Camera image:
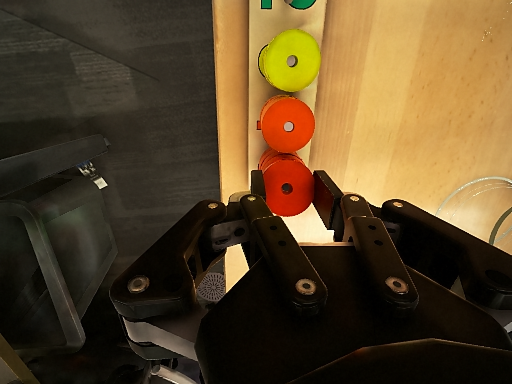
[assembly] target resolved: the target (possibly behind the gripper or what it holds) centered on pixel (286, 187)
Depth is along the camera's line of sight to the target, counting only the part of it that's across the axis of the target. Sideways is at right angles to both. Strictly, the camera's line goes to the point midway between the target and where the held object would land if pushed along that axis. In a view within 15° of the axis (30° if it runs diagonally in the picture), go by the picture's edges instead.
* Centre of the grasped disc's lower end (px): (285, 187)
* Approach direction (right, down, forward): [-0.03, -0.41, 0.91]
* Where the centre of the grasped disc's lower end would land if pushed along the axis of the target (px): (283, 182)
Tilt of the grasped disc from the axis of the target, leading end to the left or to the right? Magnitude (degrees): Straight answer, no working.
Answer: Left, 8 degrees
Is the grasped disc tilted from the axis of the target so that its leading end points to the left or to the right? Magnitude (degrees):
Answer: Left, 8 degrees
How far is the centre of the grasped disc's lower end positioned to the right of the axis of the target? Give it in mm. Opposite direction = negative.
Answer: -1.0
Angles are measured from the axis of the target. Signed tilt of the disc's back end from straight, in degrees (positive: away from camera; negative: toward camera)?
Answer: -17°
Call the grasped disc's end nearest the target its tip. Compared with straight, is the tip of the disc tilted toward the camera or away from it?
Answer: The tip is tilted 17° away from the camera.
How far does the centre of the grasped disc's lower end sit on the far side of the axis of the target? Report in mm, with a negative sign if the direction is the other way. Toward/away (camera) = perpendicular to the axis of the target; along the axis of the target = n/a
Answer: -3.9
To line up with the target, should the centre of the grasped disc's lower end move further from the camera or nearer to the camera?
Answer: Further
